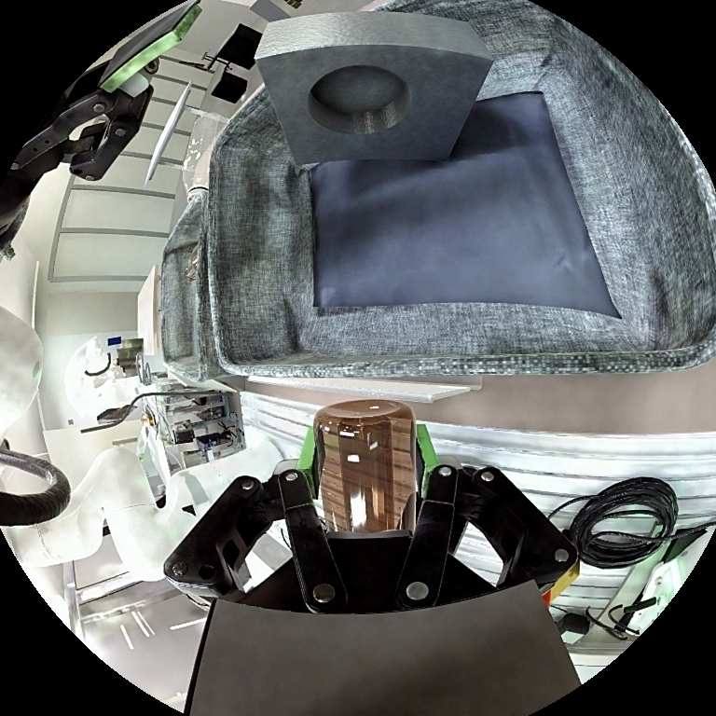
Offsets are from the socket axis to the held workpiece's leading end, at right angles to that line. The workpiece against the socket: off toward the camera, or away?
away
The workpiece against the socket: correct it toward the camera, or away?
toward the camera
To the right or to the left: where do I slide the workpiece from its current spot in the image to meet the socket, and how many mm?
To the right, 8 mm
